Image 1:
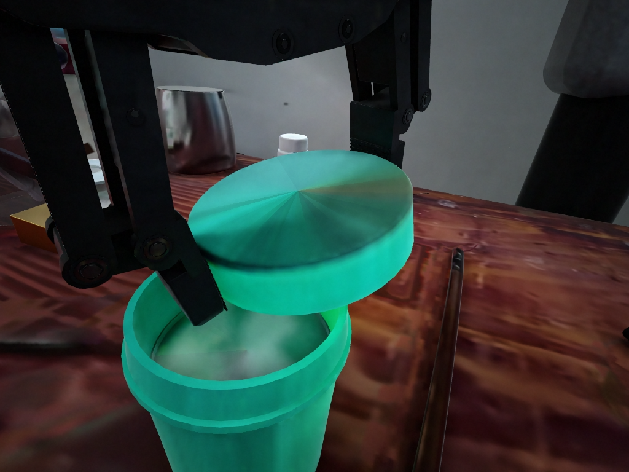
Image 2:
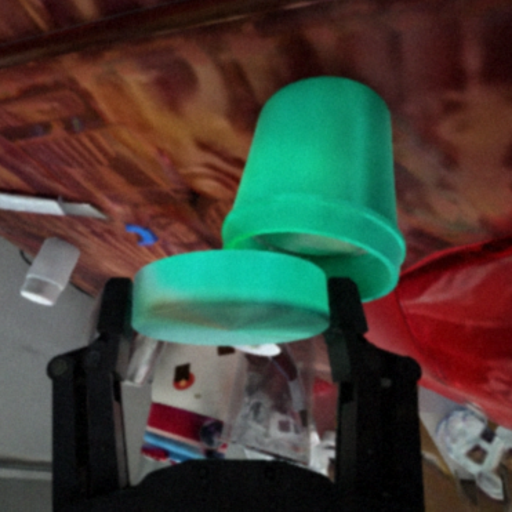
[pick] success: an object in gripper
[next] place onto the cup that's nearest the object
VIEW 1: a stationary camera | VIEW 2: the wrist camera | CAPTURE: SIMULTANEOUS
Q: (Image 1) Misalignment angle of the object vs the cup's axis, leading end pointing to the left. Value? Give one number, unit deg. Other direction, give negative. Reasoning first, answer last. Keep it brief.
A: Leading end at (306, 233)
10 mm back along its center line: (301, 206)
If it were straight, that would be at (307, 204)
The difference has a component of 7.1 px to the left
At about 3.27 px/mm, that's 7.1 / 3.27 = 2.2 mm
Its tail end leans asin(2.2 / 10) = 13° that way, so its leading end points to the right
So: -13

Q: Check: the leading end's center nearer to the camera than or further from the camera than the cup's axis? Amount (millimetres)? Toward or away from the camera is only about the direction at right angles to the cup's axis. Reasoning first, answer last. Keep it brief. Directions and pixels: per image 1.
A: Image 1: leading end at (306, 233), cup at (243, 293)
Image 2: leading end at (228, 285), cup at (303, 272)
Let g be the gap along the axis, d the offset away from image 1's camera, and s the offset to the right in image 1
s ≈ 18.7 mm
In image 1 it looks 17.0 mm out along the axis: 0.77 g + 0.63 d - 0.08 s = 17.0
In image 2 it looks -24.9 mm across the axis (right is positive): -0.74 d - 0.68 s = -24.9
Solving: g = 10.5 mm, d = 16.5 mm
So: further, 16.5 mm

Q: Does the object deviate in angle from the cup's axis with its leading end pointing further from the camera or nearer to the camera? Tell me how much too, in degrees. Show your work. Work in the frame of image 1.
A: If it were straight, the object would be seen about 62° from end-on
It's seen about 55° from end-on
Its tail end leans 62 - 55 = 7° nearer to the camera, so its leading end points further from the camera
So: further, 7°
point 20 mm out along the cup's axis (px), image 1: (239, 231)
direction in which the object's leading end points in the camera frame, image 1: [0.14, 0.80, 0.58]
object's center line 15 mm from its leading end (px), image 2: (229, 329)
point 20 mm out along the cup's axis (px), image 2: (297, 328)
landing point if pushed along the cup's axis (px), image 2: (234, 259)
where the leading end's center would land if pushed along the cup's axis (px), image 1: (304, 260)

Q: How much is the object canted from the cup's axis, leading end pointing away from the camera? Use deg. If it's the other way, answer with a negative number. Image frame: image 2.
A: -4
